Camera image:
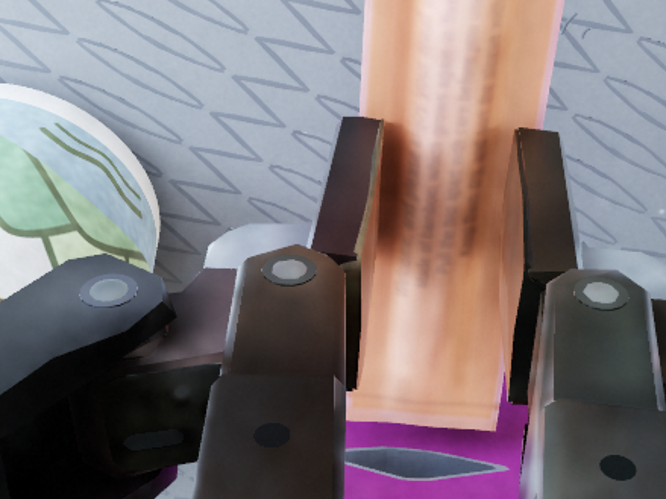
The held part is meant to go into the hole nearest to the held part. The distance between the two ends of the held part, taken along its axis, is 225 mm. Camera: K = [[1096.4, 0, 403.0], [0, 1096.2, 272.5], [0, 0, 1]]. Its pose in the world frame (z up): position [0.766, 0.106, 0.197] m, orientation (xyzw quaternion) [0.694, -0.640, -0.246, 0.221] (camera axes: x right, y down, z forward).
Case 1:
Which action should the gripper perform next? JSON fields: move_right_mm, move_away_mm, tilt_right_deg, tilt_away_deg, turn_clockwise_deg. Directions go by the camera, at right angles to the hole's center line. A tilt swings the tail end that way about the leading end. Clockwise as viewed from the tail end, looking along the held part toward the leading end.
{"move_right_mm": 0.1, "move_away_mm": -1.6, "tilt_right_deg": 0, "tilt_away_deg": -2, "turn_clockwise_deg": 0}
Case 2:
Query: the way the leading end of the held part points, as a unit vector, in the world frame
[-1.00, 0.00, 0.04]
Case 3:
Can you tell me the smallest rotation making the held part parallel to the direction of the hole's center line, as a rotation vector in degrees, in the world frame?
[0, -2, 0]
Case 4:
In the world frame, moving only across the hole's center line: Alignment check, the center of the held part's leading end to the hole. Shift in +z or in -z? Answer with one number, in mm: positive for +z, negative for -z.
1.6
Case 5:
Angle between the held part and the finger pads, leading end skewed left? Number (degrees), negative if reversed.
0
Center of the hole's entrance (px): (416, 464)
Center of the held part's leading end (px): (420, 425)
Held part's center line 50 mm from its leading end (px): (445, 179)
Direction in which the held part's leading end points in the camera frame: [-0.06, 0.80, 0.60]
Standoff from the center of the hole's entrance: 8.4 mm
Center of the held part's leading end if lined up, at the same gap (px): (420, 431)
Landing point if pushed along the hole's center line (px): (416, 458)
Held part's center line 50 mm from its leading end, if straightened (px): (444, 186)
